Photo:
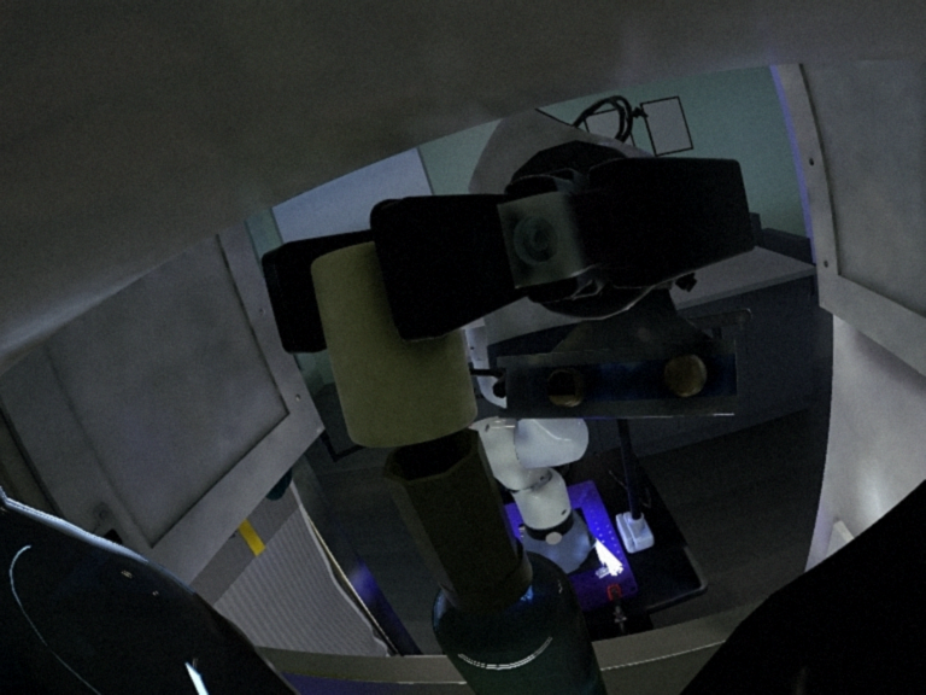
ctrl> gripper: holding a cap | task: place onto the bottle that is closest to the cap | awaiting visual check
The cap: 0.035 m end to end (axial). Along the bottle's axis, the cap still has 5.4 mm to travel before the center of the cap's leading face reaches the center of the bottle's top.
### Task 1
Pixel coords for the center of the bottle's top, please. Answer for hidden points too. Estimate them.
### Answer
[430, 452]
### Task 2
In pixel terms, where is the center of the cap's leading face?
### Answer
[414, 428]
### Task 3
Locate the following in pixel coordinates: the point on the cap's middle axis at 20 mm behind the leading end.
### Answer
[394, 325]
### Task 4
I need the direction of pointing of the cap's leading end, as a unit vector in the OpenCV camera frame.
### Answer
[0.17, 0.98, 0.10]
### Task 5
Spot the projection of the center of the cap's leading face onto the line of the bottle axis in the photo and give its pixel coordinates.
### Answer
[421, 429]
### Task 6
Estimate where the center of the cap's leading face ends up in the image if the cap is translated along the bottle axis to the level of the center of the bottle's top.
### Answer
[423, 450]
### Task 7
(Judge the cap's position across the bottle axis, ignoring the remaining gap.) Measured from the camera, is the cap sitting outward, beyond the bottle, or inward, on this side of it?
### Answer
Outward
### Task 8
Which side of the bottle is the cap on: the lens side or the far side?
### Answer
the far side
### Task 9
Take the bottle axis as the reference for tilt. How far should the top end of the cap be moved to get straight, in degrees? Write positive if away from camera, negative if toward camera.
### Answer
-10°
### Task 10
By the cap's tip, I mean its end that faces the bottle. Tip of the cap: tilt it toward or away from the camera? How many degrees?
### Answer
Away, 10°
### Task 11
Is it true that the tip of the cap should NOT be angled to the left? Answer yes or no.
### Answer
yes
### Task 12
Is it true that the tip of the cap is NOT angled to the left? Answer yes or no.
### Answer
no
